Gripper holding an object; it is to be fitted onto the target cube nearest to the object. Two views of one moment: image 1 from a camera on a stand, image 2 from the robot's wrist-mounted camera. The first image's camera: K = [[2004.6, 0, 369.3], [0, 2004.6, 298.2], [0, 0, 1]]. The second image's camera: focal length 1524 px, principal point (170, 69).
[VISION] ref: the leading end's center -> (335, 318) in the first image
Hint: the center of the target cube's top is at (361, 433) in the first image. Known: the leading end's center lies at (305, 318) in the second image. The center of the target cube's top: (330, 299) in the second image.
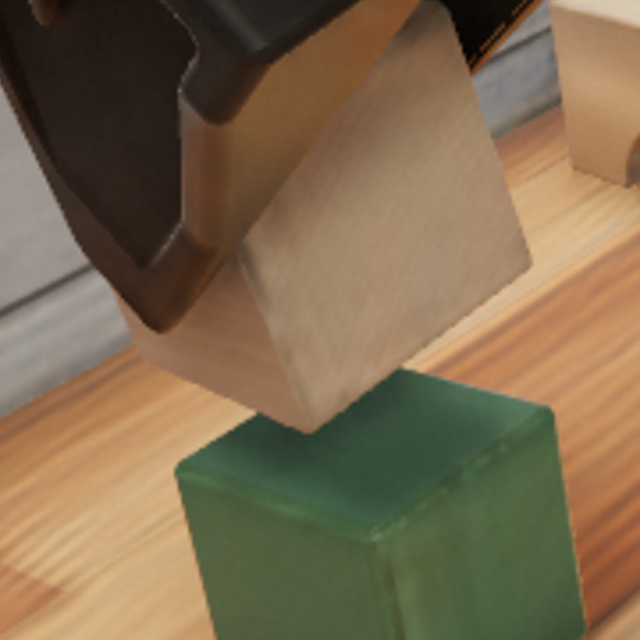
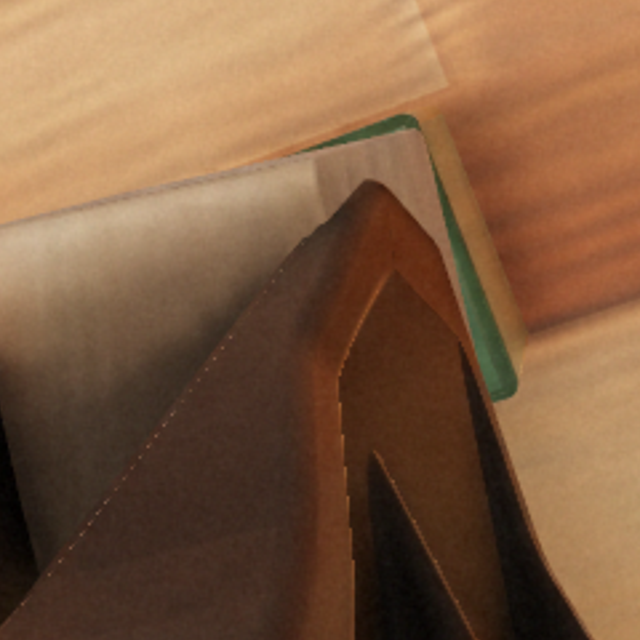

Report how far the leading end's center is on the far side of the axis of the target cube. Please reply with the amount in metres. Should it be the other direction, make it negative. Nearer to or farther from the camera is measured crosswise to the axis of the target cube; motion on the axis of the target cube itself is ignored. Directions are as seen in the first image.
+0.0003
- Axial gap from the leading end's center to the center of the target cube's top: 0.0131 m
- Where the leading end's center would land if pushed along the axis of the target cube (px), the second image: (328, 295)
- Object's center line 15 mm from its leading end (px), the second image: (244, 353)

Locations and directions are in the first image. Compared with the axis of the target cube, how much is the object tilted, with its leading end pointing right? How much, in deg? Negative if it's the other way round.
+8

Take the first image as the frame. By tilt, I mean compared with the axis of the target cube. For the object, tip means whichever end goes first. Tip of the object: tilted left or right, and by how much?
Right by 8°
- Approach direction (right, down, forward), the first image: [0.17, 0.90, 0.41]
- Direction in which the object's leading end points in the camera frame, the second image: [0.42, -0.04, 0.91]
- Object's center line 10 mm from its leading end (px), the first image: (304, 234)

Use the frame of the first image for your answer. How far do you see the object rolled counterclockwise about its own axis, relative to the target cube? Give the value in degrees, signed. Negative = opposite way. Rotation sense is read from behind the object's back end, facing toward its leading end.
-8
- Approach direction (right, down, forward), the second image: [0.26, -0.02, 0.97]
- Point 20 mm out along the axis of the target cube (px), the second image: (294, 336)
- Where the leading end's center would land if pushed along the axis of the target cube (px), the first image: (358, 432)
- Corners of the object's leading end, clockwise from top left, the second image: (127, 191), (423, 126), (502, 458), (196, 496)
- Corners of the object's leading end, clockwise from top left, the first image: (141, 363), (353, 216), (538, 271), (314, 440)
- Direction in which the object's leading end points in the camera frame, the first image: [0.30, 0.82, 0.48]

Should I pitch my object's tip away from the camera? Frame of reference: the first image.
No.

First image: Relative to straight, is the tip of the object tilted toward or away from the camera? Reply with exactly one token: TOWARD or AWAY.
AWAY
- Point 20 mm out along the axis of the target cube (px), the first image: (327, 256)

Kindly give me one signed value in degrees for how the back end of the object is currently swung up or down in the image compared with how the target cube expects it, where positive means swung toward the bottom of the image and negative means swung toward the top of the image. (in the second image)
+2°

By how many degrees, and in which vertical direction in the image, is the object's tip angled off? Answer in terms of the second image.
2° up
